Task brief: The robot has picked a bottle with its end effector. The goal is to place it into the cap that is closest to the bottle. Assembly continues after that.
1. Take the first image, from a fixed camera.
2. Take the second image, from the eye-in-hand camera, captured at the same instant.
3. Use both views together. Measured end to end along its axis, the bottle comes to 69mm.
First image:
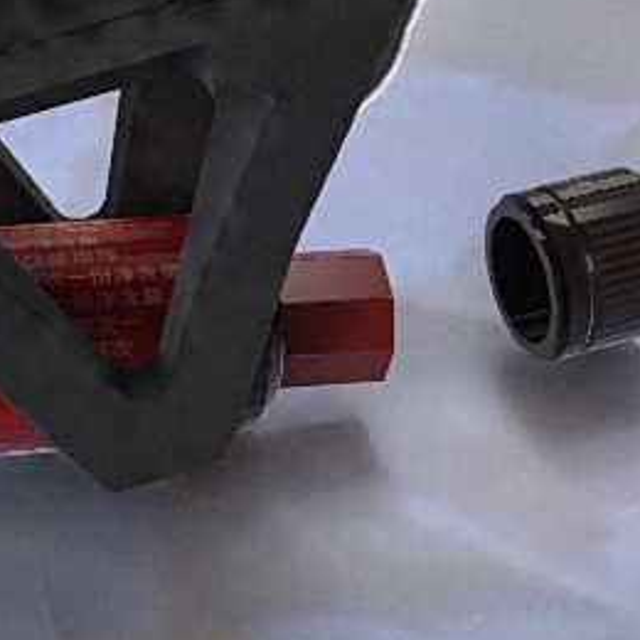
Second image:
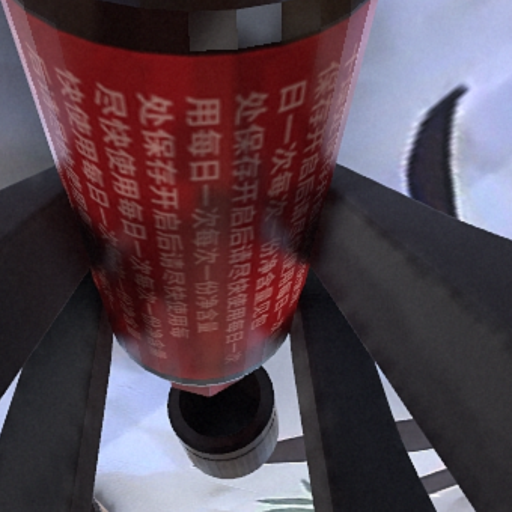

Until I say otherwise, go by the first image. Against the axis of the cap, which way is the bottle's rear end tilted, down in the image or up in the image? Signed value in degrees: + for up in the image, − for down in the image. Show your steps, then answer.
Leading end at [375, 314]
30 mm back along its center line: [116, 333]
If it were straight, that would be at [127, 378]
The difference has a component of 47.3 px up in the image
At about 9.08 px/mm, that's 47.3 / 9.08 = 5.2 mm
Its rear end leans asin(5.2 / 30) = 10° that way, so its leading end points down in the image
Final answer: 10
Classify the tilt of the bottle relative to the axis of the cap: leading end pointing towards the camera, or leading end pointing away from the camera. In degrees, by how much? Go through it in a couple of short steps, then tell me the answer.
If it were straight, the bottle would be seen about 70° from end-on
It's seen about 73° from end-on
Its rear end leans 73 - 70 = 3° away from the camera, so its leading end points towards the camera
Final answer: 3 degrees towards
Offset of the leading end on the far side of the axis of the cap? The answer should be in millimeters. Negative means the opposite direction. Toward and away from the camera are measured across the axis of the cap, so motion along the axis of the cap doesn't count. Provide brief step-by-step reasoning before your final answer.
The first image: leading end at [375, 314], cap at [520, 280]
The second image: leading end at [204, 348], cap at [219, 395]
Let g be the gap along the axis, d the offset away from the first image's camera, and s the offset downward in the first image
s ≈ -0.4 mm
In the first image it looks 16.7 mm out along the axis: 0.92 g + 0.39 d = 16.7
In the second image it looks 0.1 mm across the axis (right is positive): 0.91 d - 0.41 s = 0.1
Solving: g = 18.2 mm, d = -0.1 mm
Final answer: -0.1
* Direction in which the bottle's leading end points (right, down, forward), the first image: [0.97, -0.06, 0.24]
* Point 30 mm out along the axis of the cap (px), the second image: [189, 305]
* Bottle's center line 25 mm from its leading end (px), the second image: [202, 264]
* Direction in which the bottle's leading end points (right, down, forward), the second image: [-0.05, 0.60, 0.80]
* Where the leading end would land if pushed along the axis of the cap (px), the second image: [220, 397]
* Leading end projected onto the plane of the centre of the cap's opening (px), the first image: [520, 276]
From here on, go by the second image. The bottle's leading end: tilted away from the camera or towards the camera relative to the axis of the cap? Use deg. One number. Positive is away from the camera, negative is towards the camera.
8
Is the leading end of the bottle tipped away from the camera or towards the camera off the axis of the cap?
Away
